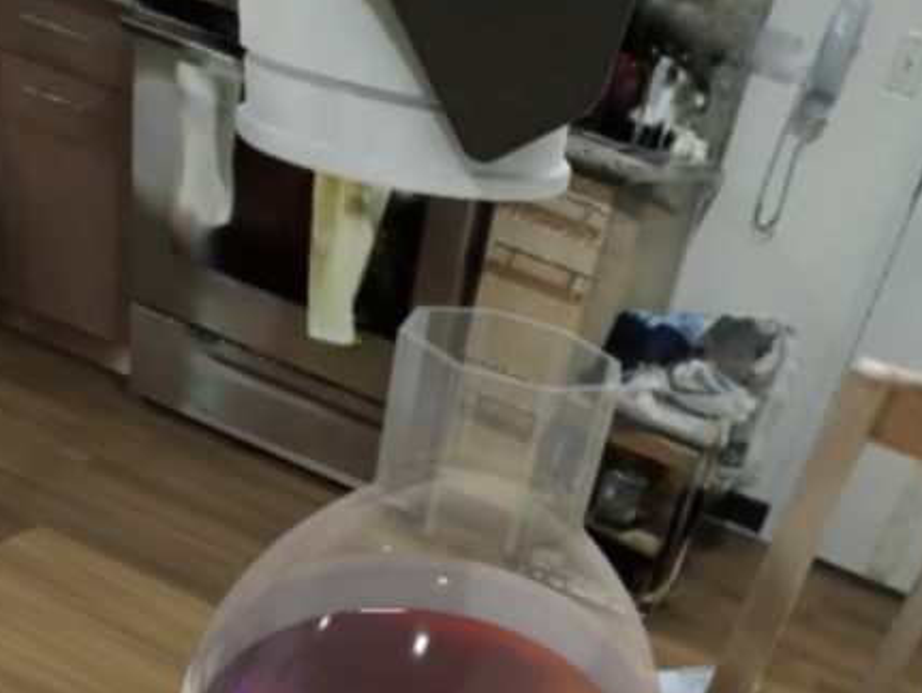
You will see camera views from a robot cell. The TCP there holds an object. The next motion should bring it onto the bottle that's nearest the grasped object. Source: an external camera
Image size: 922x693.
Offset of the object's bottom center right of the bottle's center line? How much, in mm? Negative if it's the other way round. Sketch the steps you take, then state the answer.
Bottom at [410, 156], bottle at [517, 345]
Gap along the axis ≈ 16.0 mm
Pushed straight on, it lands at [386, 311]
Its miss has a component of 135.7 px left
Scale that way ≈ 9.36 px/mm
Offset = 135.7 / 9.36 = 14.5 mm
Answer: -14.5
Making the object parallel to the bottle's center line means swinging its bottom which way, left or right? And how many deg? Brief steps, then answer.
Bottom at [410, 156]
10 mm back along its center line: [417, 43]
If it were straight, that would be at [427, 46]
The difference has a component of 10.6 px left
At about 11.2 px/mm, that's 10.6 / 11.2 = 0.9 mm
Its upper end leans asin(0.9 / 10) = 5° that way, so its bottom points right
Answer: 5° left
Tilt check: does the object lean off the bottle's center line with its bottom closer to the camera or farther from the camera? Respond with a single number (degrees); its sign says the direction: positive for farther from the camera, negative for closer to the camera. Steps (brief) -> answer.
If it were straight, the object would be seen about 82° from end-on
It's seen about 80° from end-on
Its upper end leans 82 - 80 = 2° closer to the camera, so its bottom points farther from the camera
Answer: 2
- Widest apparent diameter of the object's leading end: 335 px
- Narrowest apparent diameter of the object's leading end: 63 px
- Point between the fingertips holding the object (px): [512, 98]
